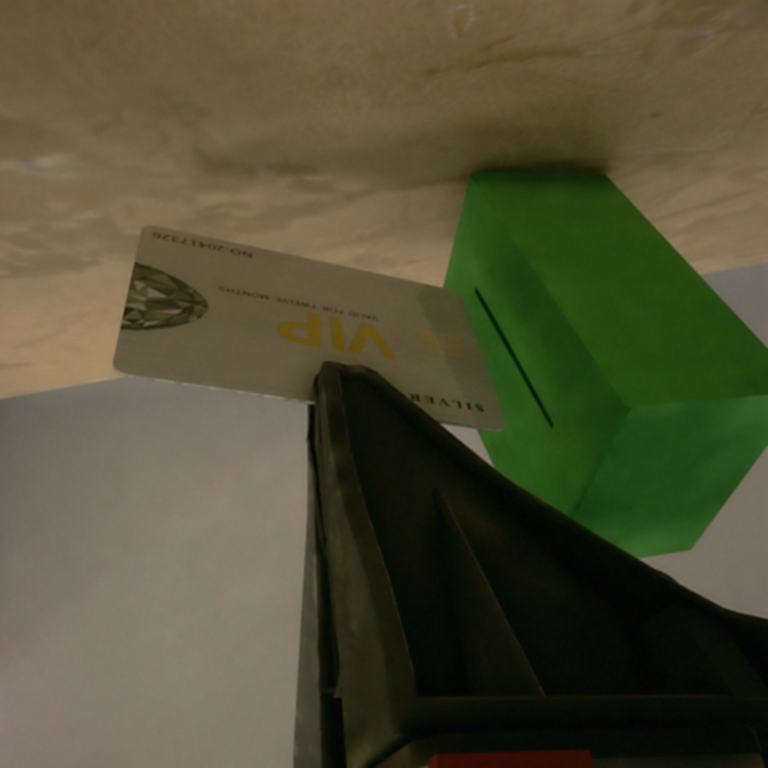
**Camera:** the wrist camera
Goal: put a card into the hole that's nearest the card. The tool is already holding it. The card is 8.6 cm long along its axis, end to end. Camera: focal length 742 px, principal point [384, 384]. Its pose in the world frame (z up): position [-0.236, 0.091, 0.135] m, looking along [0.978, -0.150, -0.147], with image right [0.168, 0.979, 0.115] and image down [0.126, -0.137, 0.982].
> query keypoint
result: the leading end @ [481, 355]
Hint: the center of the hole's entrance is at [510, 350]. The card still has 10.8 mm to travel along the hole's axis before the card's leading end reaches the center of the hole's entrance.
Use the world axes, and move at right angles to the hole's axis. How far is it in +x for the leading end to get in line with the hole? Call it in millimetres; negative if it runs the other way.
4.8

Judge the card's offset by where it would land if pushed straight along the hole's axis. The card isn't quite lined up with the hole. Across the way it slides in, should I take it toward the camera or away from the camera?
away

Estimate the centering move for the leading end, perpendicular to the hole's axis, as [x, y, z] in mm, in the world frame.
[4.8, -2.3, -1.6]

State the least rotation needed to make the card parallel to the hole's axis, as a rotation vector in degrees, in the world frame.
[-11, 5, 4]

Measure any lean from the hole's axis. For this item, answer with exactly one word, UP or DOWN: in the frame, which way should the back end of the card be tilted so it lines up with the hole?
DOWN

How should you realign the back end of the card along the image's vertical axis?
Tilt it down

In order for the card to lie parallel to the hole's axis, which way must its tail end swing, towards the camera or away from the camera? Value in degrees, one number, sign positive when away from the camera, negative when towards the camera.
1

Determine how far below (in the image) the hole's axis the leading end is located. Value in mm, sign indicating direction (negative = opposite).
0.6

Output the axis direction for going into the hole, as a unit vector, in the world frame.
[0.43, 0.90, 0.00]

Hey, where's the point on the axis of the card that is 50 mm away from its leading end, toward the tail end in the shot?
[288, 319]

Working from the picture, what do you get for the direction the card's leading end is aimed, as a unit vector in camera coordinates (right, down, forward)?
[0.94, 0.15, 0.30]

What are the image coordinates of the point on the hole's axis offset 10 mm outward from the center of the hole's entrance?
[475, 353]

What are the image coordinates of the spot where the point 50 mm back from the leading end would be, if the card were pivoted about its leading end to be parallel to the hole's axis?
[285, 367]

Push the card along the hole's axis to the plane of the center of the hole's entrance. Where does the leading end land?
[520, 352]
